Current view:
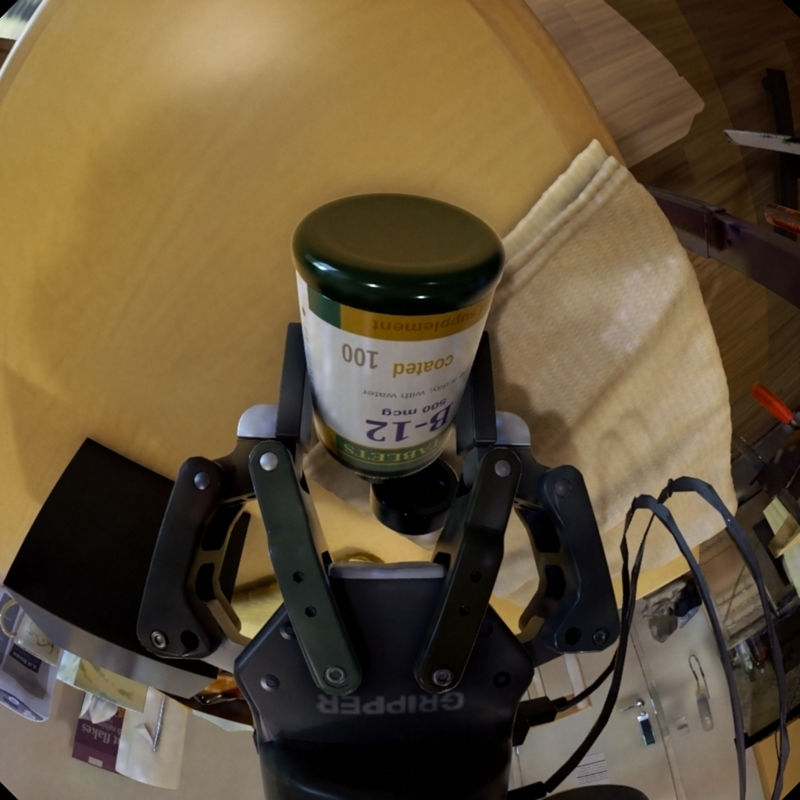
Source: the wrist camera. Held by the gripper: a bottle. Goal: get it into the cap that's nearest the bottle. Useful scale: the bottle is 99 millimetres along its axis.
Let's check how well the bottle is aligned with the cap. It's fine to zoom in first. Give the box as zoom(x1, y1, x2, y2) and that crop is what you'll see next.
zoom(120, 250, 500, 630)
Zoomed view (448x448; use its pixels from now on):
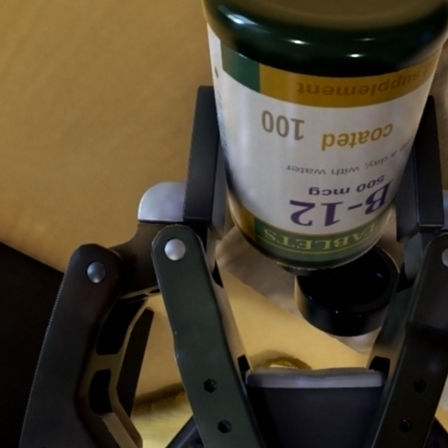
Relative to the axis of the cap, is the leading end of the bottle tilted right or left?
Left
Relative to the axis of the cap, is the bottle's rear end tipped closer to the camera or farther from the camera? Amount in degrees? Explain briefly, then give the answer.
Leading end at (307, 237)
50 mm back along its center line: (315, 140)
If it were straight, that would be at (314, 112)
The difference has a component of 22.7 px closer to the camera
At about 1.77 px/mm, that's 22.7 / 1.77 = 12.8 mm
Its rear end leans asin(12.8 / 50) = 15° that way, so its leading end points farther from the camera
Answer: 15° closer
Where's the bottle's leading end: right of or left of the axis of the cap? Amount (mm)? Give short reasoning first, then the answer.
Leading end at (307, 237), cap at (348, 272)
Gap along the axis ≈ 13.1 mm
Pushed straight in, it lands at (305, 262)
Its miss has a component of 43.7 px left
Scale that way ≈ 2.68 px/mm
Offset = 43.7 / 2.68 = 16.3 mm
Answer: 16.3 mm left
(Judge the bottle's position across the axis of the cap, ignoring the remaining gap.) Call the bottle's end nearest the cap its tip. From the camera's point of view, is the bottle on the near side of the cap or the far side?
The far side.
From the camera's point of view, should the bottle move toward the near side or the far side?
Toward the near side.
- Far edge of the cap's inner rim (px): (350, 243)
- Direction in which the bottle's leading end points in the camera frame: [-0.08, 0.63, 0.77]
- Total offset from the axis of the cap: 16.5 mm
